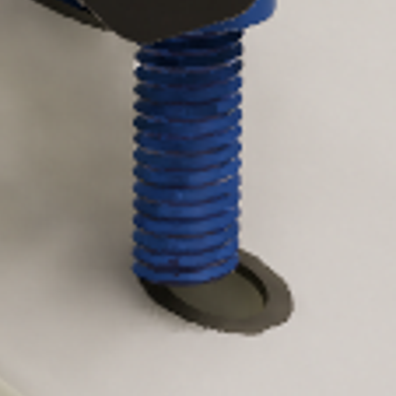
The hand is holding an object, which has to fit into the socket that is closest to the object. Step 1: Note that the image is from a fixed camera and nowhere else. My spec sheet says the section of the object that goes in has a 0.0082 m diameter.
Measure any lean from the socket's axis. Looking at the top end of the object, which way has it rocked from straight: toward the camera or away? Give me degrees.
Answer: Away from the camera, 9°
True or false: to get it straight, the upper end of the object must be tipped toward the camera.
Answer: True
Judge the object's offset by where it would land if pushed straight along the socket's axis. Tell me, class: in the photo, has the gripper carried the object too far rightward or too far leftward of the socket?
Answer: It has carried it too far leftward.
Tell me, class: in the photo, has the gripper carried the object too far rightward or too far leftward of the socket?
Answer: It has carried it too far leftward.
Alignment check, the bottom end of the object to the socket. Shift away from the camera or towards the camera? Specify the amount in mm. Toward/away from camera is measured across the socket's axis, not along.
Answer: Away, 3.7 mm
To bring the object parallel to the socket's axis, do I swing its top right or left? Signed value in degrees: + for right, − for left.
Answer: 19
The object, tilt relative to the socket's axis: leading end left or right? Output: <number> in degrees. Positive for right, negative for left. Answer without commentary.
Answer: 19
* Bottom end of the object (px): (185, 268)
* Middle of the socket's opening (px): (214, 283)
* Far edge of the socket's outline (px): (225, 255)
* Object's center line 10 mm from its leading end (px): (187, 141)
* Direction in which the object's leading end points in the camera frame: [-0.03, 0.99, 0.16]
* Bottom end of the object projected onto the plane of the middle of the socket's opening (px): (175, 296)
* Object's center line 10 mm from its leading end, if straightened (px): (226, 158)
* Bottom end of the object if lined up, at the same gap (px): (225, 255)
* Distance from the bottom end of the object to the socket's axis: 4.5 mm
